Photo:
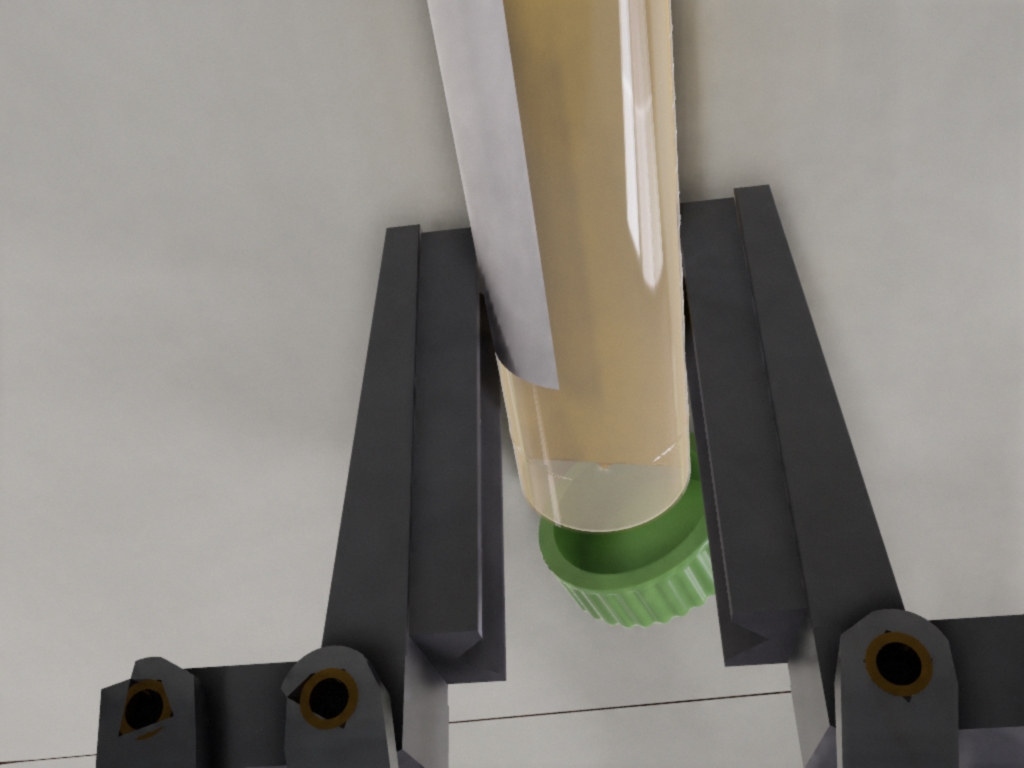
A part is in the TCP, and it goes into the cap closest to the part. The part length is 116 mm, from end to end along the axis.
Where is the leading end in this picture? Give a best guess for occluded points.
(604, 470)
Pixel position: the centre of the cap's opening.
(629, 504)
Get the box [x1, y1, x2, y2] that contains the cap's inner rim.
[555, 440, 709, 575]
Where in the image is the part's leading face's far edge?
(574, 419)
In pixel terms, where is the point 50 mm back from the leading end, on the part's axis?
(571, 198)
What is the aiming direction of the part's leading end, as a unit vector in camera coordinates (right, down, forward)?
[0.14, 0.76, 0.63]
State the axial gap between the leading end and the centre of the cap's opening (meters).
0.0093 m
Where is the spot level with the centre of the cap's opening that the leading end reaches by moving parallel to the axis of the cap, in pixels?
(627, 506)
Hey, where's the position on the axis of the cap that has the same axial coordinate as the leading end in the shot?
(606, 468)
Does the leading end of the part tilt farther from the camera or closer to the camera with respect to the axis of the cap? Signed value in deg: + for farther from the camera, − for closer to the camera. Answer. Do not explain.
7.0
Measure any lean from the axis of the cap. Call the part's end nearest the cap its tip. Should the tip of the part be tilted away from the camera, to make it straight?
No
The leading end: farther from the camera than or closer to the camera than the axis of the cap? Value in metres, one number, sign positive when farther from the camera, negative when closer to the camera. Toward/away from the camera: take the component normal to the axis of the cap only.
-0.0002
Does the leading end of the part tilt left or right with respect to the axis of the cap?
left
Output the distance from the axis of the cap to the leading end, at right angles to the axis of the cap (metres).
0.0005 m
